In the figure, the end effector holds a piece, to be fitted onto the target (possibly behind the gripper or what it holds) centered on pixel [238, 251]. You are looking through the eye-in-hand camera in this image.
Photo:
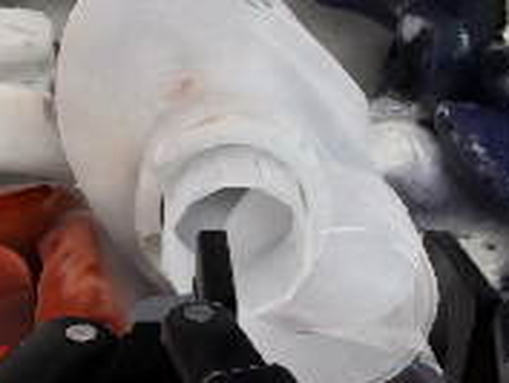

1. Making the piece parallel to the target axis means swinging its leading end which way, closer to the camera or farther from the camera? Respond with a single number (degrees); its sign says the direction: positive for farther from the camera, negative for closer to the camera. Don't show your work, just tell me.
6
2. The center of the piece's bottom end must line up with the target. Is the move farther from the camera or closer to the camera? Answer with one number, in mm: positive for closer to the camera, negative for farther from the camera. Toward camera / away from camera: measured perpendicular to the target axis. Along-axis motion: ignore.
-4.8
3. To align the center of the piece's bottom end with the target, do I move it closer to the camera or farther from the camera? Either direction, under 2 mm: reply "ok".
farther
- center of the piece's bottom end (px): [317, 254]
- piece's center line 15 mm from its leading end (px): [328, 289]
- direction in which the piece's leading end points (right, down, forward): [-0.02, -0.45, 0.89]
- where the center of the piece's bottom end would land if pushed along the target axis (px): [305, 219]
